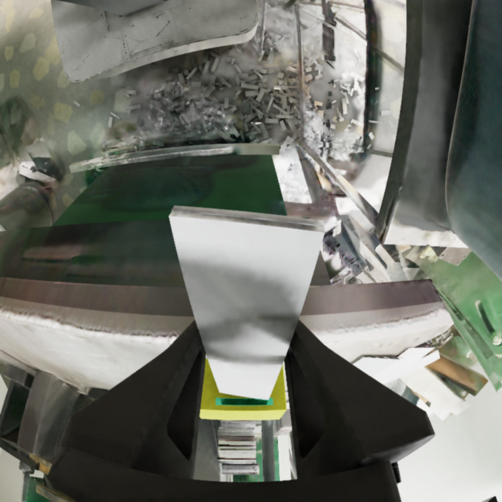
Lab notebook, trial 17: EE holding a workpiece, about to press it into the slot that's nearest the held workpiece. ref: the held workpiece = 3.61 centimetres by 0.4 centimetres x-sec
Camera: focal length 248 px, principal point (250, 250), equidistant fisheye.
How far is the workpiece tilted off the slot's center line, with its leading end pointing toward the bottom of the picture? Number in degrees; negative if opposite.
-1
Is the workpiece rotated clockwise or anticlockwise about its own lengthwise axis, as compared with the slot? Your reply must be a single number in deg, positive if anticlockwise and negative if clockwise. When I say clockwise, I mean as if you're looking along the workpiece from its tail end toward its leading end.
-9
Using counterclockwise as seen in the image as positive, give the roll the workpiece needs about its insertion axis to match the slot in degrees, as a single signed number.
9
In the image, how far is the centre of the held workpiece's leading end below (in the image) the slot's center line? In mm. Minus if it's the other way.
-3.9
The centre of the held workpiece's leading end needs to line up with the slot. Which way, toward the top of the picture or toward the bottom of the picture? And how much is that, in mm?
down, 3.9 mm
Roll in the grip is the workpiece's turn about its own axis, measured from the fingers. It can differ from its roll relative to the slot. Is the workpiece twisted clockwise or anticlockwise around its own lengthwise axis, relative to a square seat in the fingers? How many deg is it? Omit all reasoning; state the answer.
clockwise, 9 degrees
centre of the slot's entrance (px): (244, 401)
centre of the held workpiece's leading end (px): (244, 394)
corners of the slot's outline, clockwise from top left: (219, 398), (268, 398), (269, 404), (219, 404)
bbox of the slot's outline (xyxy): [219, 398, 269, 404]
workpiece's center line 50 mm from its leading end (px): (244, 373)
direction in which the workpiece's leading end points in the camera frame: [-0.02, 0.73, 0.68]
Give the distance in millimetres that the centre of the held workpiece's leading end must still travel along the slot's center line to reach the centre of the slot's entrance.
Can't tell exactly from nearly end-on: roughly 0 to 21 mm. A side view would help.
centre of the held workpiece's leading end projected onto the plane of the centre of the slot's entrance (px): (244, 397)
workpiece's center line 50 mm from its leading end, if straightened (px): (243, 371)
